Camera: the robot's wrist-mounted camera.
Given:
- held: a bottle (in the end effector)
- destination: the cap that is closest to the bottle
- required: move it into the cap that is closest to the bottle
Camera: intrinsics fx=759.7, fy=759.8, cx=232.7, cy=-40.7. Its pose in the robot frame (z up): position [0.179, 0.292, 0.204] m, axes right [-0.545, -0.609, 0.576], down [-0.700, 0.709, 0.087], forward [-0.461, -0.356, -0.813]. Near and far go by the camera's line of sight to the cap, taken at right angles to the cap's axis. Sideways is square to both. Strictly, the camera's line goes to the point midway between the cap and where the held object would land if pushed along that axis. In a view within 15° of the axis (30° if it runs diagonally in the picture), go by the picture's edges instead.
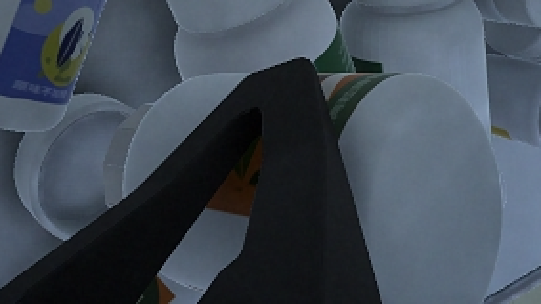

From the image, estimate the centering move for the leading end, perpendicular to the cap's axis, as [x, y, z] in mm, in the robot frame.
[-5.5, 8.9, 0.0]

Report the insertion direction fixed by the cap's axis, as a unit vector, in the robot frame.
[0.00, 0.00, -1.00]

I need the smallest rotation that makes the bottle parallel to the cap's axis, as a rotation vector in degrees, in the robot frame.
[-12, -4, 0]

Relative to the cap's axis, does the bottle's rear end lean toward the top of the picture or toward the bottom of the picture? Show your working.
Leading end at (161, 169)
50 mm back along its center line: (308, 192)
If it were straight, that would be at (289, 249)
The difference has a component of 57.4 px toward the top of the picture
At about 5.21 px/mm, that's 57.4 / 5.21 = 11.0 mm
Its rear end leans asin(11.0 / 50) = 13° that way, so its leading end points toward the bottom of the picture
So: Up

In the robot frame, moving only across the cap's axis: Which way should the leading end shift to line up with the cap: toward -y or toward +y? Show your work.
Move toward the bottom of the picture ≈ 9.5 mm, along [-0.13, 0.99, 0.00]
Move further from the camera ≈ 4.3 mm, along [-0.99, -0.13, 0.00]
y: 9.5 × 0.99 + 4.3 × -0.13 = 8.8 mm
So: +y

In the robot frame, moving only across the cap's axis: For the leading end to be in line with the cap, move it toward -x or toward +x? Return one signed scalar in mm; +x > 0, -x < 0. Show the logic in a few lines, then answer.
Move toward the bottom of the picture ≈ 9.5 mm, along [-0.13, 0.99, 0.00]
Move further from the camera ≈ 4.3 mm, along [-0.99, -0.13, 0.00]
x: 9.5 × -0.13 + 4.3 × -0.99 = -5.5 mm
So: -5.5

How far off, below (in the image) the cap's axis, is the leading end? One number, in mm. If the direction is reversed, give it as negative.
-9.5

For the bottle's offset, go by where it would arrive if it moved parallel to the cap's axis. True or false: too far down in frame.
False
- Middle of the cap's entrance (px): (100, 173)
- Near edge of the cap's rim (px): (52, 142)
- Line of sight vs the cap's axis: 32°
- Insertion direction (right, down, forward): [-0.58, -0.09, 0.81]

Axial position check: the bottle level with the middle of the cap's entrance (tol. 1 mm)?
No
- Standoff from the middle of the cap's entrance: 29.2 mm
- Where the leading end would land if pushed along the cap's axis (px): (109, 137)
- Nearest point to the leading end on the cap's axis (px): (151, 211)
